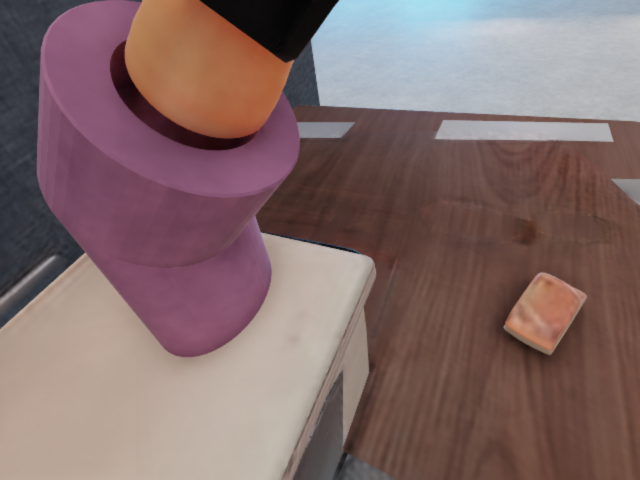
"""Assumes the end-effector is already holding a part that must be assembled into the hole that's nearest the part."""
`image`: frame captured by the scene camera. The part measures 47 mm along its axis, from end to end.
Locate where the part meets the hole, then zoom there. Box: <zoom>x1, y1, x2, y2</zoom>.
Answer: <zoom>50, 0, 350, 300</zoom>
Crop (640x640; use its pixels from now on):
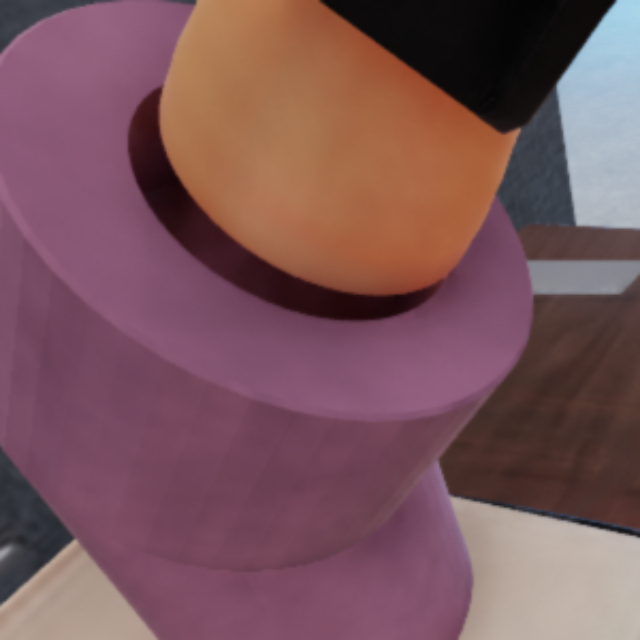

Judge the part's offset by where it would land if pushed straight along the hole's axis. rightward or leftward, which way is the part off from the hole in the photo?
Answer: rightward

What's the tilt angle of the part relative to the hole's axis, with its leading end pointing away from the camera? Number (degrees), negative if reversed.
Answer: 0

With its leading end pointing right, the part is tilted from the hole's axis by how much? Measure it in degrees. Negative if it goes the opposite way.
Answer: -1

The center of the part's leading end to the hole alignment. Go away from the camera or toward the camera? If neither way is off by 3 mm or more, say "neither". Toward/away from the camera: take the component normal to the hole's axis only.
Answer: neither

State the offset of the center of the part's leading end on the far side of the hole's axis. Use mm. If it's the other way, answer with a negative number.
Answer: +2.0

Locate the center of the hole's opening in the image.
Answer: (307, 195)

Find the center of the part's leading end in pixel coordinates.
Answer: (326, 179)

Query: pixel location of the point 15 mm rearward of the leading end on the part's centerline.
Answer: (374, 74)

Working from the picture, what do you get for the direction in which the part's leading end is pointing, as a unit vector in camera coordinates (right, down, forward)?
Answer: [-0.55, 0.46, 0.69]

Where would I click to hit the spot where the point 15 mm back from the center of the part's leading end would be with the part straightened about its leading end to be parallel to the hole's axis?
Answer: (373, 73)

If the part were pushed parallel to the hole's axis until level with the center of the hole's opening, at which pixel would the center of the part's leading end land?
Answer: (321, 191)
